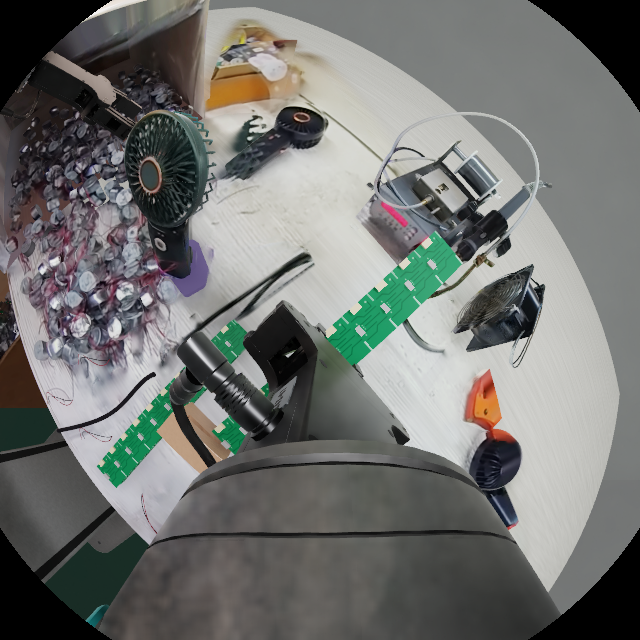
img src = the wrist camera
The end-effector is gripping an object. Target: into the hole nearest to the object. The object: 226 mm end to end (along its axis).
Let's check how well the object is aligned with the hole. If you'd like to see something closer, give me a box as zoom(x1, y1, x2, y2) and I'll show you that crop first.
zoom(150, 390, 280, 520)
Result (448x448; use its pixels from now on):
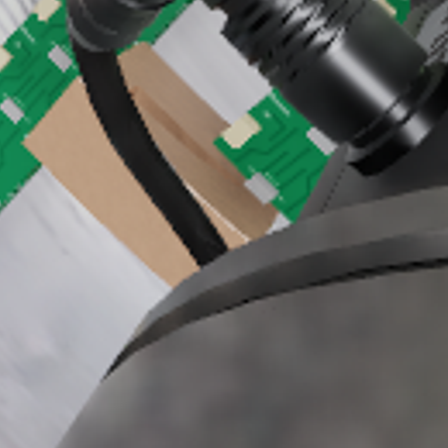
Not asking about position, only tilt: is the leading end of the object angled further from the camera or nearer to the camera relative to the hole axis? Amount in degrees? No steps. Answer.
Further, 12.6 deg
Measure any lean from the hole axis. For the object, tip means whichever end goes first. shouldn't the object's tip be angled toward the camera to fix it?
yes
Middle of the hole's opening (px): (185, 140)
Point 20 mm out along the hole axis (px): (236, 84)
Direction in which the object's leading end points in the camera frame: [-0.74, 0.67, 0.08]
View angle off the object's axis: 52.0 deg
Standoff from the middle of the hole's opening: 3.2 mm
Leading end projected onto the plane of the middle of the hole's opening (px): (249, 200)
